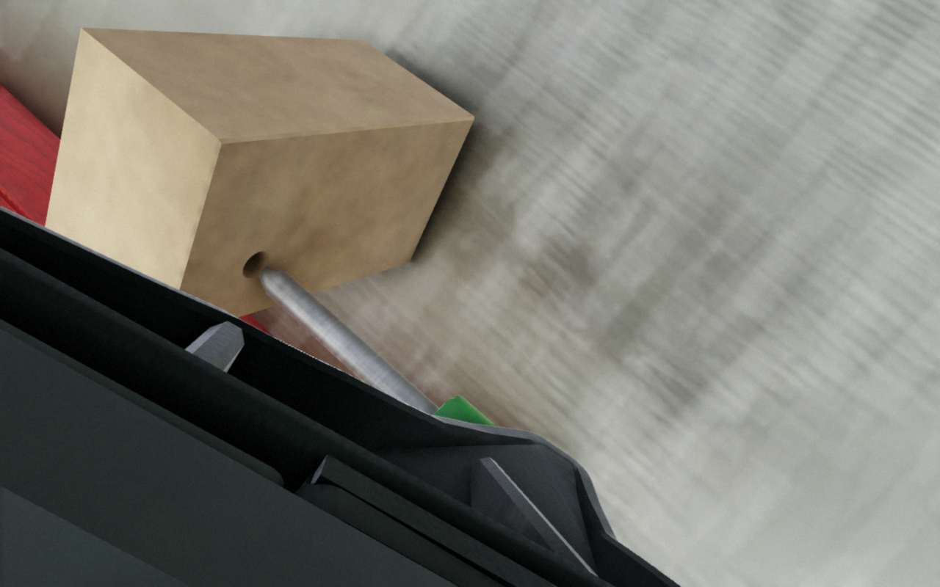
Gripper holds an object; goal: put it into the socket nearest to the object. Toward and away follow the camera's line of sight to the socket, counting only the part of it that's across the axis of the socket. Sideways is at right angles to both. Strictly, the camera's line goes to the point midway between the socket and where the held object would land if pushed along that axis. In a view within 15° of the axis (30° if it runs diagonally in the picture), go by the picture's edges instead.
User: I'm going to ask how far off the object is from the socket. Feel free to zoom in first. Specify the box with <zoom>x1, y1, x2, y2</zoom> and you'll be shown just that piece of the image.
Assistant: <zoom>210, 210, 370, 370</zoom>
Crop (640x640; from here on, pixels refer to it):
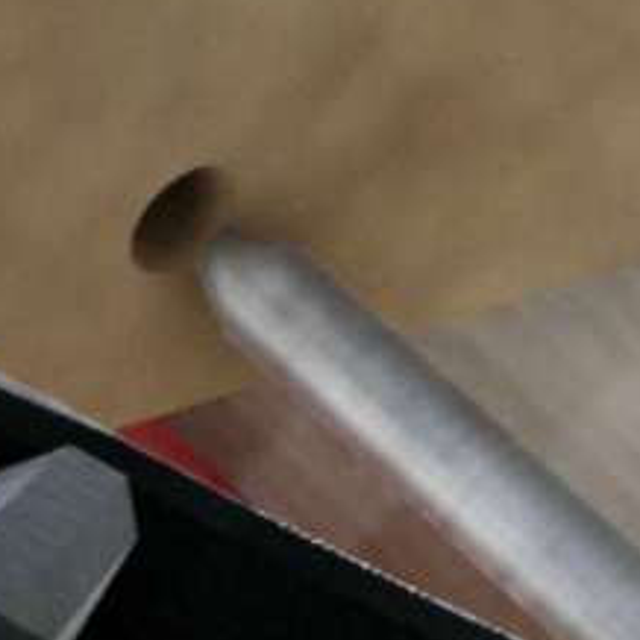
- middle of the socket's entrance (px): (183, 219)
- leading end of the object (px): (214, 246)
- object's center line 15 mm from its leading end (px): (414, 426)
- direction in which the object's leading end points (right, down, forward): [-0.74, -0.61, 0.28]
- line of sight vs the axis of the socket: 58.1°
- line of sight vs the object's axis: 62.1°
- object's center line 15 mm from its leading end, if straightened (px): (412, 418)
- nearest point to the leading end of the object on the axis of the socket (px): (188, 224)
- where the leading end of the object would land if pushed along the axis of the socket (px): (209, 242)
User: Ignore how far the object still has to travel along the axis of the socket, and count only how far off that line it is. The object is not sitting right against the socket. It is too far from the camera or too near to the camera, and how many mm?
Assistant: Too far from the camera, by 3.3 mm.
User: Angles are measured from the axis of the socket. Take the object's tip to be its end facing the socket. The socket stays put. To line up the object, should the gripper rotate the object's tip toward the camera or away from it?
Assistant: Rotate the tip 3.4° away from the camera.
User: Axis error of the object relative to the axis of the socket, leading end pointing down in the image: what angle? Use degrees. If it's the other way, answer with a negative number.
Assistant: -0.9
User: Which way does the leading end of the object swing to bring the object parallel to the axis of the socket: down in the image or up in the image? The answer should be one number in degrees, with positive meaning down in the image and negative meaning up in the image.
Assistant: 0.9
